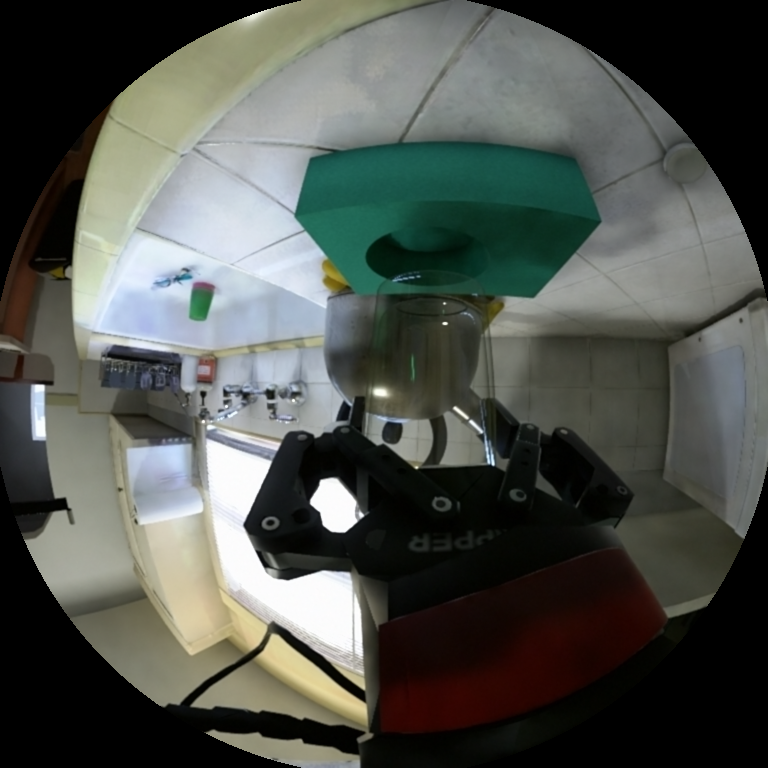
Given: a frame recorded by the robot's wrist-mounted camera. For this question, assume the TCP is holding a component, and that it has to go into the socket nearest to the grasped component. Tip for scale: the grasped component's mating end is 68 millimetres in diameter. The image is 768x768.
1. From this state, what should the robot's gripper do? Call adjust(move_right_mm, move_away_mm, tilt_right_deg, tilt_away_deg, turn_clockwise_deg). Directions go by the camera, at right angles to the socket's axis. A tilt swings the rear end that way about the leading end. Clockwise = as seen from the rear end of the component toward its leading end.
adjust(-1.5, -10.8, -1, -4, 0)
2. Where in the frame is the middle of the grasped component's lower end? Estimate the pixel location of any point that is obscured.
(430, 287)
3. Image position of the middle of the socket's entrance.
(427, 262)
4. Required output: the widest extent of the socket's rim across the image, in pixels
125
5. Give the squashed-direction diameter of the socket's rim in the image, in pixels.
60
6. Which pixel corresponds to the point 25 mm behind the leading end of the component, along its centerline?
(431, 328)
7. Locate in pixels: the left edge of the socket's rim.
(366, 263)
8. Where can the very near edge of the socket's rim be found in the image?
(426, 226)
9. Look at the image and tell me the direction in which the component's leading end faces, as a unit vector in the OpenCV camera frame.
[0.02, -1.00, -0.03]
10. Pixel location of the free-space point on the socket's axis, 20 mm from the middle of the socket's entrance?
(428, 293)
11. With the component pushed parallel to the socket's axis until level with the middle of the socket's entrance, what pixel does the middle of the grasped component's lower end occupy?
(430, 270)
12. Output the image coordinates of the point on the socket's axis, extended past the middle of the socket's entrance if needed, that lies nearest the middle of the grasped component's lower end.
(428, 280)
